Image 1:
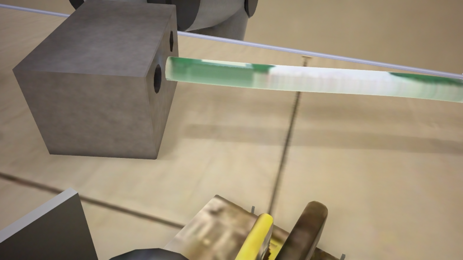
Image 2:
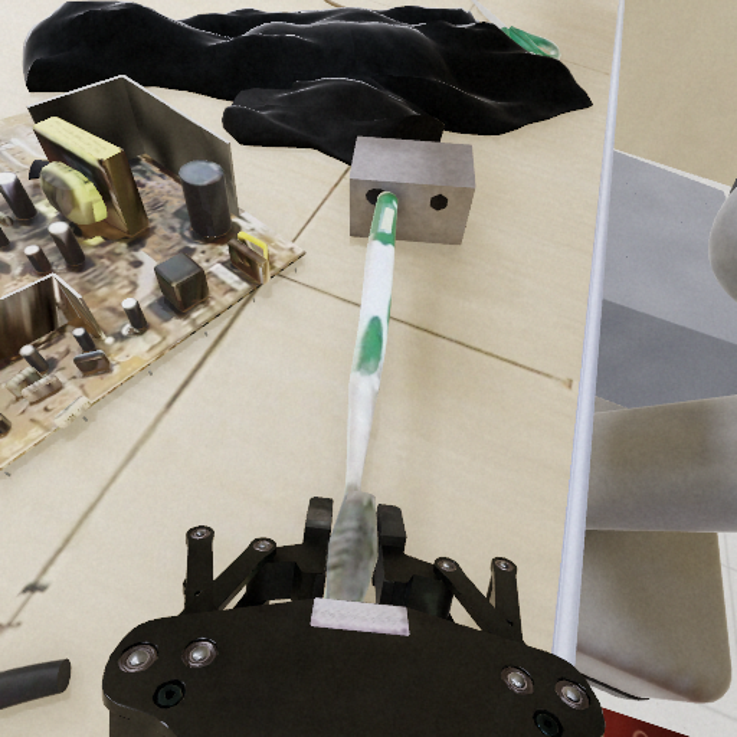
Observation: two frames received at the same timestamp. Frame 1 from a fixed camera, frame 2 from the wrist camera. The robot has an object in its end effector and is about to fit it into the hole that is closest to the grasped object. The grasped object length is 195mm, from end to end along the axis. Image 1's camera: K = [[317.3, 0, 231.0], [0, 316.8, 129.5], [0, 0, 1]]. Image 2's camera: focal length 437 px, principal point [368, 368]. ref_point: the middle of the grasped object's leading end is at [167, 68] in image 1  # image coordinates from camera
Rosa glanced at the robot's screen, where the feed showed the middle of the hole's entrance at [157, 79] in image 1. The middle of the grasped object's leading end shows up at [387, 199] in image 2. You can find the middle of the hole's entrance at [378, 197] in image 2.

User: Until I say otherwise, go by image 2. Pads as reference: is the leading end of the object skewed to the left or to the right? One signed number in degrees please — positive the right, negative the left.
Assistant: 2

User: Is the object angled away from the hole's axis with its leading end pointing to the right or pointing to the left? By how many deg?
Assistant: 1° right

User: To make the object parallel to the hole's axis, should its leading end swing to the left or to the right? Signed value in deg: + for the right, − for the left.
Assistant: -1

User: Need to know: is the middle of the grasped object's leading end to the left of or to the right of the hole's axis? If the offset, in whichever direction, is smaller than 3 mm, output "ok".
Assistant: Right

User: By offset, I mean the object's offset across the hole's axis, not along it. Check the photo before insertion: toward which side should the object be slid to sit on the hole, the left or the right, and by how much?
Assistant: The left, 5 mm

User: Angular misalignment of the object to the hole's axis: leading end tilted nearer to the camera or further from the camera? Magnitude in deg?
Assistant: 1° nearer

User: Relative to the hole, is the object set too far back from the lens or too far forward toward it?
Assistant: Too far forward toward the lens, 2 mm.

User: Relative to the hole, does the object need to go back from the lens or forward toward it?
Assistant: Back from the lens, 2 mm.

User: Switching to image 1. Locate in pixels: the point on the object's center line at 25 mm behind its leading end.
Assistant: [232, 73]

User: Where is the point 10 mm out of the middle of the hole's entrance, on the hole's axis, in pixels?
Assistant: [184, 80]

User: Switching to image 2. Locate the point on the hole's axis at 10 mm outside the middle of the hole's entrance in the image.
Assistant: [377, 209]

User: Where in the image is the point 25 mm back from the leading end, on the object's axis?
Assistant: [384, 230]

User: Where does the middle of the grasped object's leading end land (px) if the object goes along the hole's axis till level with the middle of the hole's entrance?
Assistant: [388, 195]

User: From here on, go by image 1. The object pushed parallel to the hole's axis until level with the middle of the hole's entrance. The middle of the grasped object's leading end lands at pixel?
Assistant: [160, 67]
